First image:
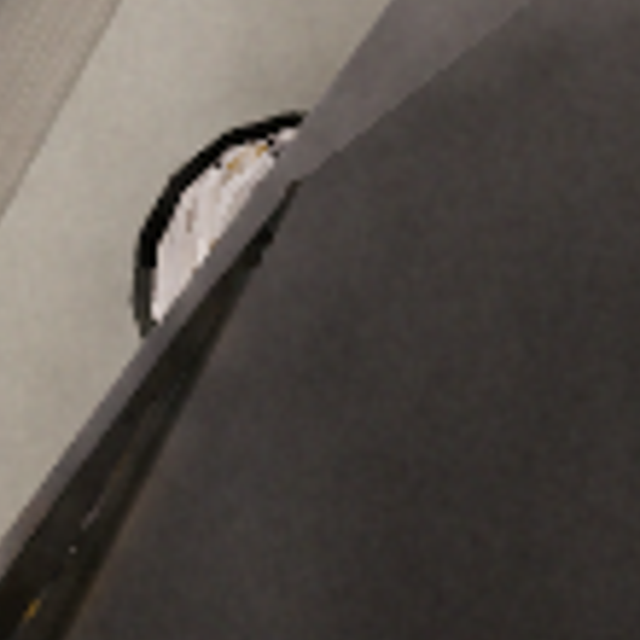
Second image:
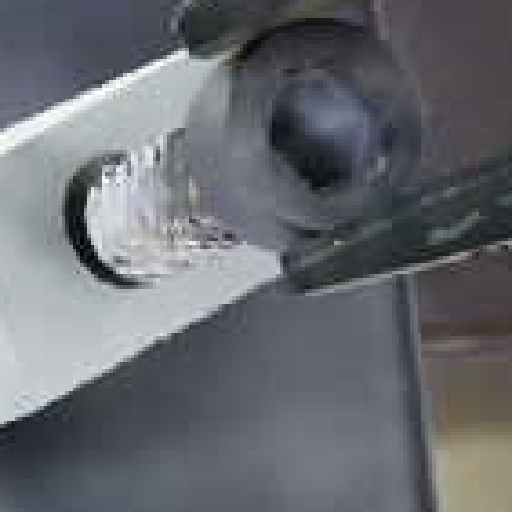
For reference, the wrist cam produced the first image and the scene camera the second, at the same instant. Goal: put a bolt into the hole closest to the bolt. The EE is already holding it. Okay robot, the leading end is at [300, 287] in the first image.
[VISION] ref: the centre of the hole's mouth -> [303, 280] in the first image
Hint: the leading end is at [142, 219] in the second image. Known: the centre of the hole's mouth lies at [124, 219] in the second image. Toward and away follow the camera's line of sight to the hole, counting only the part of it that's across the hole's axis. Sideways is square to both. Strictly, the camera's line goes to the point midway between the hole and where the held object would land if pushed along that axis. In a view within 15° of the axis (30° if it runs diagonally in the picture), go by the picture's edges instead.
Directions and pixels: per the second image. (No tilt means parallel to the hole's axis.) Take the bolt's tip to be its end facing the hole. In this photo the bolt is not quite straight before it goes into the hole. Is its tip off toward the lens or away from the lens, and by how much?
Away from the lens, 14°
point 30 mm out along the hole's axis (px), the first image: [479, 537]
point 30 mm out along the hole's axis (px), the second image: [328, 133]
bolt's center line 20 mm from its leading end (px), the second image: [221, 179]
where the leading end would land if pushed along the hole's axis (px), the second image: [126, 226]
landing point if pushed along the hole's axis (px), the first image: [289, 271]
